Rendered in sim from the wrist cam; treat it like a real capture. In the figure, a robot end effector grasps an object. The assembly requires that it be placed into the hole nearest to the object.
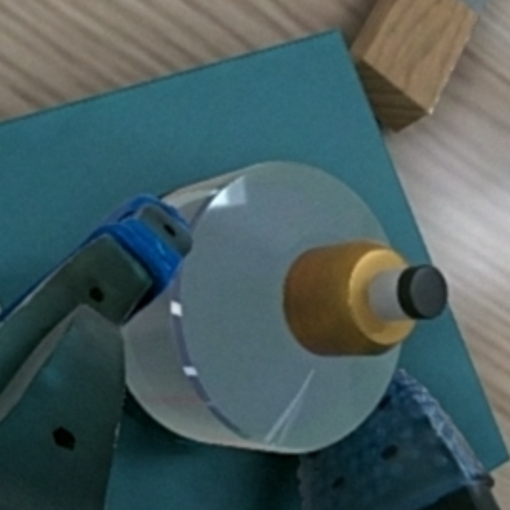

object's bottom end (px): (222, 311)
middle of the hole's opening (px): (211, 313)
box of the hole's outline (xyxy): [83, 188, 326, 445]
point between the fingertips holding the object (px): (260, 278)
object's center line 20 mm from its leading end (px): (294, 304)
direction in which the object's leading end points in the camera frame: [-0.58, 0.12, 0.80]
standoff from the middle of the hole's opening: 5.4 mm
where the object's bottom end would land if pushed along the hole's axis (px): (212, 313)
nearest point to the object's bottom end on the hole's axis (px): (222, 310)

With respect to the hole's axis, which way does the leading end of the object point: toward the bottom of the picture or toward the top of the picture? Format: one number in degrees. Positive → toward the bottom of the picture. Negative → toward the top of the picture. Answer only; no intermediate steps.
-5

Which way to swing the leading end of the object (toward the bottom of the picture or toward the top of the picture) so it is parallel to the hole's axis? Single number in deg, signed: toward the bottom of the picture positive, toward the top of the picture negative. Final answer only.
5

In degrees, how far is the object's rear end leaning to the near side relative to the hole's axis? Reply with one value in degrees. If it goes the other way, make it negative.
-12

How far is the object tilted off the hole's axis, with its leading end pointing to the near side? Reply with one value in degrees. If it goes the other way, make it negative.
12

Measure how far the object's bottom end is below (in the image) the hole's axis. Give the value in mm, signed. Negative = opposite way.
0.1
